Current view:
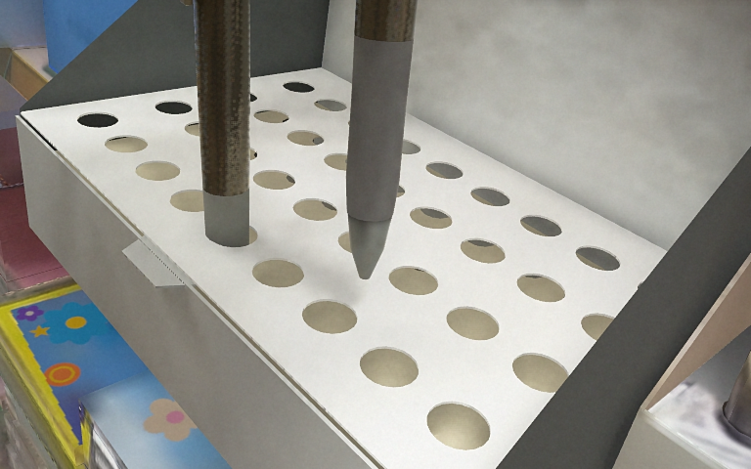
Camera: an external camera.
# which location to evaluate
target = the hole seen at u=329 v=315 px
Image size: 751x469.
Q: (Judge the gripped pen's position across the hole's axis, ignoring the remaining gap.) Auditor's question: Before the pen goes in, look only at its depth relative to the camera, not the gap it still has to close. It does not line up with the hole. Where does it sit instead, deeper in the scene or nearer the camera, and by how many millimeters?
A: Deeper in the scene, 3.6 mm

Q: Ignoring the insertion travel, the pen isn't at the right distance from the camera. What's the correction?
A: Bring it closer to the camera.

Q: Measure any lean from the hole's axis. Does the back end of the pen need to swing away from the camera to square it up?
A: No

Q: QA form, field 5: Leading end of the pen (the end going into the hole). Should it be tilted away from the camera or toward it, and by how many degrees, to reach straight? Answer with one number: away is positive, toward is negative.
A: 6°

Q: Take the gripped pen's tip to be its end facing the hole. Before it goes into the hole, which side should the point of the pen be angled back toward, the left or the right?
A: It should be angled back toward the left.

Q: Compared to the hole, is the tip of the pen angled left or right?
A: Right.
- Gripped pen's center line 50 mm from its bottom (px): (384, 36)
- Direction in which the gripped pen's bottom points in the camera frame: [-0.08, 0.91, 0.41]
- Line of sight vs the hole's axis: 52 degrees
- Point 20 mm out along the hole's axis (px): (340, 236)
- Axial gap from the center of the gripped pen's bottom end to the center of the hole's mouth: 8.8 mm
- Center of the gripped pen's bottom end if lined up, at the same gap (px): (334, 282)
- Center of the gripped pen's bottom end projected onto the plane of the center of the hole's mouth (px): (359, 309)
